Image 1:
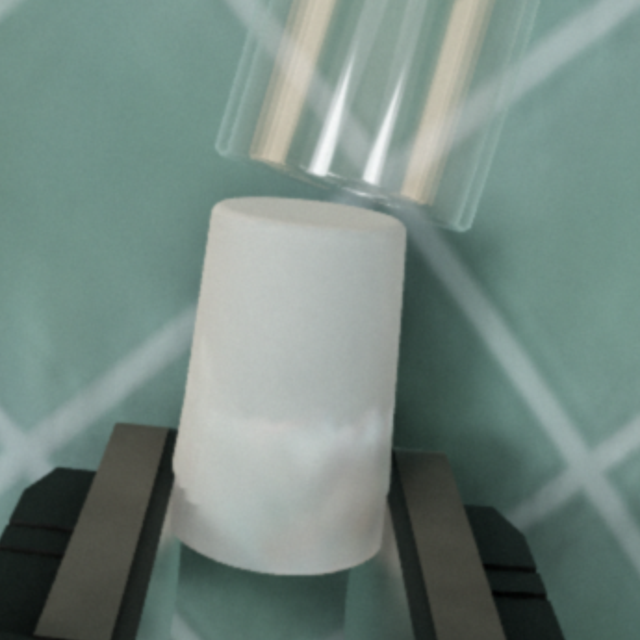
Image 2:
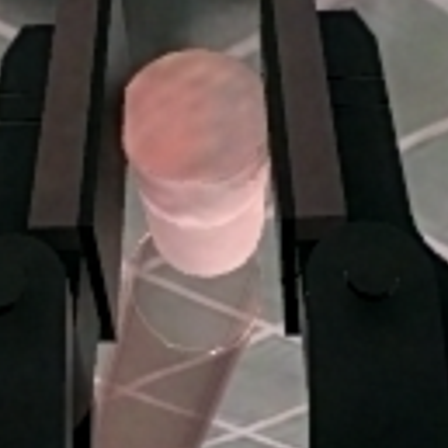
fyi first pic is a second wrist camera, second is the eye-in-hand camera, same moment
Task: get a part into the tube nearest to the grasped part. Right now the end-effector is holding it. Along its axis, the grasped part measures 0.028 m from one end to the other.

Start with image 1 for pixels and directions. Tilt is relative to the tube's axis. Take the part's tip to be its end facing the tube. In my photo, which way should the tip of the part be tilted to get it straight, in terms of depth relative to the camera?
Away from the camera
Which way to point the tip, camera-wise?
Away from the camera.
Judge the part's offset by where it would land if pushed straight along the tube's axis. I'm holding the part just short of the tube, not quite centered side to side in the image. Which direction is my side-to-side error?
Leftward.
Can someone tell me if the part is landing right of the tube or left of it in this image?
It's landing left of it.
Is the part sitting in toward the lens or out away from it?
out
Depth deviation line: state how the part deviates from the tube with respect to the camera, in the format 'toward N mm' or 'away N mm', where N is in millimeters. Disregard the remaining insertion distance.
away 6.8 mm
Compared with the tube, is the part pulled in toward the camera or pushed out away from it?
Pushed out
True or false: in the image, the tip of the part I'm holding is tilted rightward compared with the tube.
False
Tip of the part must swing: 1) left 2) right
2
